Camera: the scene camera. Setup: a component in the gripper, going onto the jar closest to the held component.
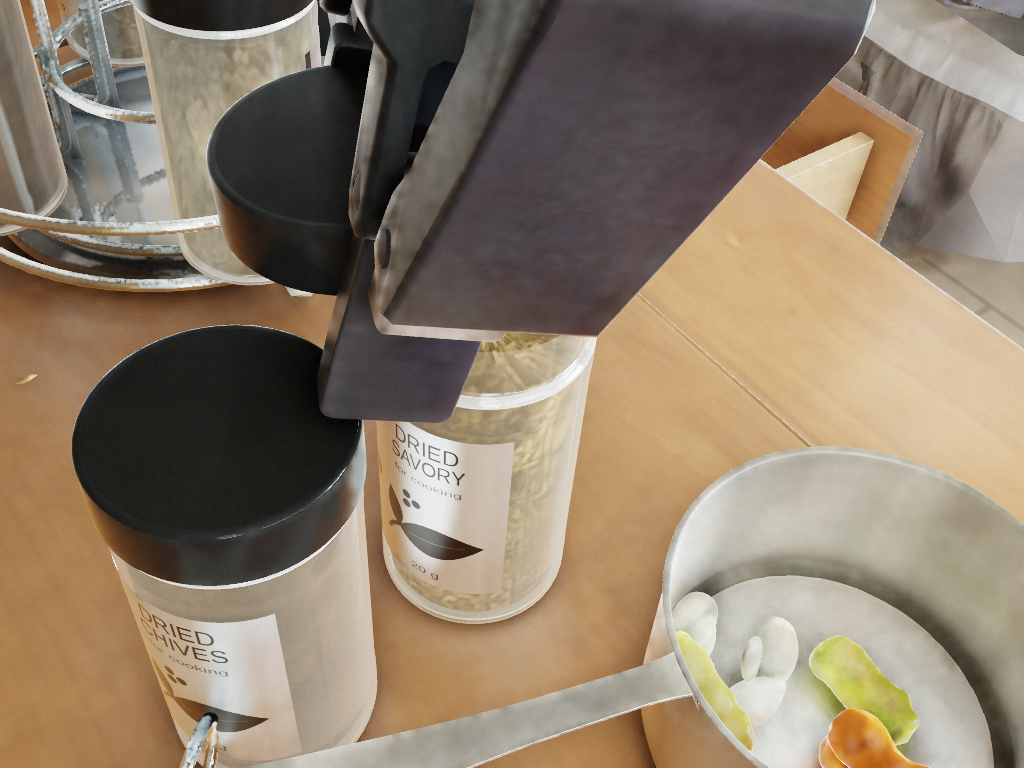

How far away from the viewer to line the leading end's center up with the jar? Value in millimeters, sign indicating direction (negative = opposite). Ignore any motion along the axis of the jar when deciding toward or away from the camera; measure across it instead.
8.4
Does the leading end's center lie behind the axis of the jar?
no
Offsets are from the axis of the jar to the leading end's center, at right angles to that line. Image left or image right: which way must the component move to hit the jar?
Image right
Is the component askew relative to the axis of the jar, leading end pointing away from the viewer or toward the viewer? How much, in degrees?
0°
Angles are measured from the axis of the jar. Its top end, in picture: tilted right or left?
left
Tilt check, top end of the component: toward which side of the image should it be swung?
Right
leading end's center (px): (360, 203)
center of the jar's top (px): (484, 317)
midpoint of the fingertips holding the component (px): (367, 308)
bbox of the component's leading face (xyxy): [220, 124, 499, 297]
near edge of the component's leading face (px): (354, 297)
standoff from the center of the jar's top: 33.3 mm
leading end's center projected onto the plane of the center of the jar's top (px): (369, 348)
